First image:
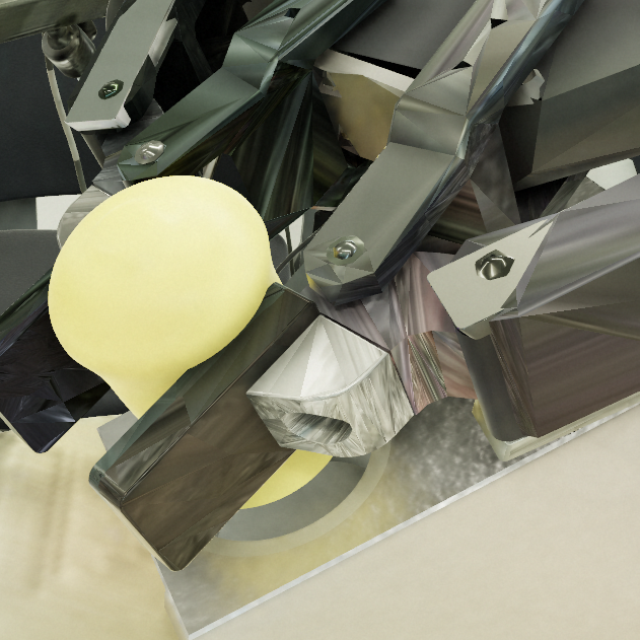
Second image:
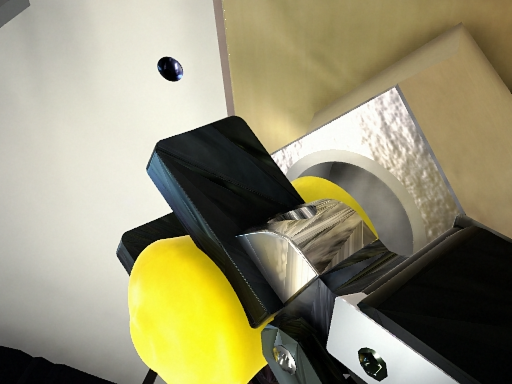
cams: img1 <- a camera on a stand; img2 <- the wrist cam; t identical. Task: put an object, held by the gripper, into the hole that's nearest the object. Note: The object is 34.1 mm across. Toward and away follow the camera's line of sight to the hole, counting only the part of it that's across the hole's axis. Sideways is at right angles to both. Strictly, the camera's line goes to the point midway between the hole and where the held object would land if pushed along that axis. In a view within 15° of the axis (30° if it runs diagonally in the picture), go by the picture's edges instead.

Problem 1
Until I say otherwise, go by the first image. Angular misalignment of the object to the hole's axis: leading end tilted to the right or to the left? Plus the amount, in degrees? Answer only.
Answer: right, 5°
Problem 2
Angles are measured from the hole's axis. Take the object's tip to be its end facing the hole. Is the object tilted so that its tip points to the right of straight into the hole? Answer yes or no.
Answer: yes
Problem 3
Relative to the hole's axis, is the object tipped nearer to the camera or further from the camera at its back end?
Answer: nearer
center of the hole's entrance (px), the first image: [269, 457]
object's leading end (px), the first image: [251, 418]
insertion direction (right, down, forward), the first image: [0.39, 0.69, 0.61]
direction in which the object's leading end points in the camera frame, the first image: [0.42, 0.53, 0.74]
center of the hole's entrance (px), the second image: [345, 229]
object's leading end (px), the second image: [326, 245]
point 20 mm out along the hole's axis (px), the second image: [300, 265]
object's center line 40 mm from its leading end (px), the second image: [184, 322]
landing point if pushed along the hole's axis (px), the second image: [346, 228]
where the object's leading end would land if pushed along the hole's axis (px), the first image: [269, 455]
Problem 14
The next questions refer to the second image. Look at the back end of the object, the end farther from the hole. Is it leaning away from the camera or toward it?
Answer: Away
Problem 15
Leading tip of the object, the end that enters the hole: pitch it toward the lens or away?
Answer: Away
